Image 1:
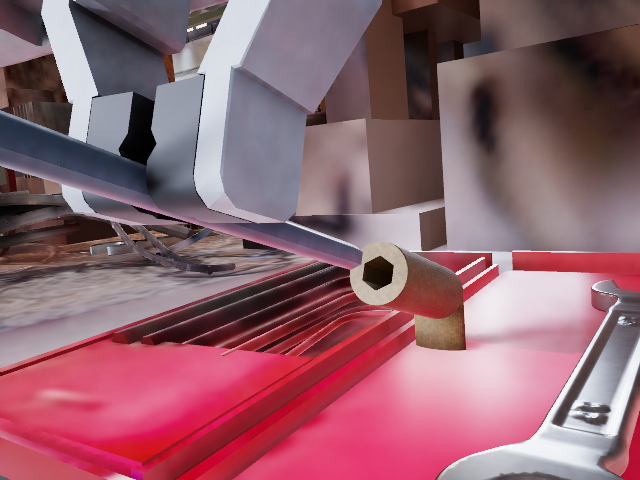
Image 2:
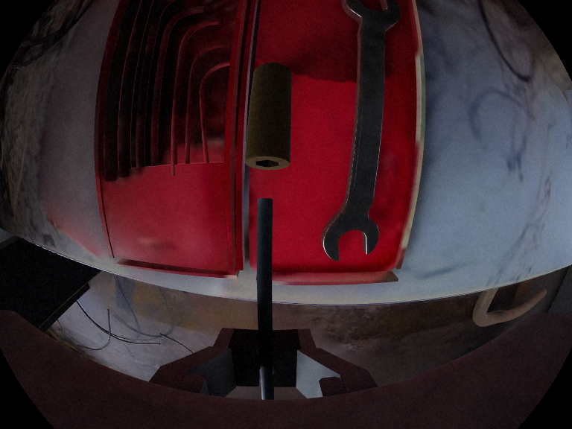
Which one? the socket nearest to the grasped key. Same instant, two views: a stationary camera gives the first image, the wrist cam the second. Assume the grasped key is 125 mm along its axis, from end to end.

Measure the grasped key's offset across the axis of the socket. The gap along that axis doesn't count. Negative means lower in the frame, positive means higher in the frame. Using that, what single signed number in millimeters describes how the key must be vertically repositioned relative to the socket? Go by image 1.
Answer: -1.7 mm
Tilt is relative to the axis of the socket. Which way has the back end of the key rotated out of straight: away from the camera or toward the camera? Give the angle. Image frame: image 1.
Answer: Toward the camera, 2°
